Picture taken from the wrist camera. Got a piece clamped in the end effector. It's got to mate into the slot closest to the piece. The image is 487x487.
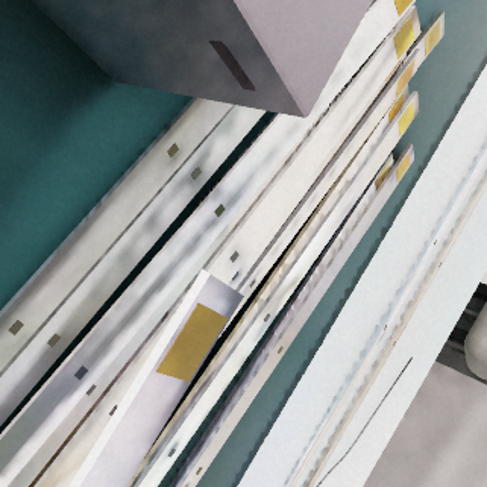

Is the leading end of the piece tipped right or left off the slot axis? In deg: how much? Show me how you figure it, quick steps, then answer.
Leading end at x=224, y=283
20 mm back along its center line: x=139, y=421
If it were straight, that would be at x=144, y=426
The difference has a component of 6.8 px left
At about 8.18 px/mm, that's 6.8 / 8.18 = 0.8 mm
Its tail end leans asin(0.8 / 20) = 2° that way, so its leading end points right
Answer: 2° right
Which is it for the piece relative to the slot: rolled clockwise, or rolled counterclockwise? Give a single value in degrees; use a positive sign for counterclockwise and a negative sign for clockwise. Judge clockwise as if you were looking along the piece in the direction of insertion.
0
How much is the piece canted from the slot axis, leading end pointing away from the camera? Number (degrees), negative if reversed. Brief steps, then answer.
If it were straight, the piece would be seen about 87° from end-on
It's seen about 89° from end-on
Its tail end leans 89 - 87 = 2° away from the camera, so its leading end points towards the camera
Answer: -2
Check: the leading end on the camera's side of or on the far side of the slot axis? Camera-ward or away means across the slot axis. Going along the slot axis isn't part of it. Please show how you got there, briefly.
Leading end at x=224, y=283, slot at x=234, y=67
Gap along the axis ≈ 25.4 mm
Pushed straight in, it lands at x=325, y=101
Its miss has a component of 13.7 px towards the camera
Scale that way ≈ 3.62 px/mm
Offset = 13.7 / 3.62 = 3.8 mm
Answer: camera's side
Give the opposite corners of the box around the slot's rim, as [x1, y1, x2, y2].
[208, 40, 257, 91]
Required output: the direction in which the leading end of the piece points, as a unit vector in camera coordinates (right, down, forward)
[0.52, -0.85, -0.03]
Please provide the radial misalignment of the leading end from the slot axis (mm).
12.8
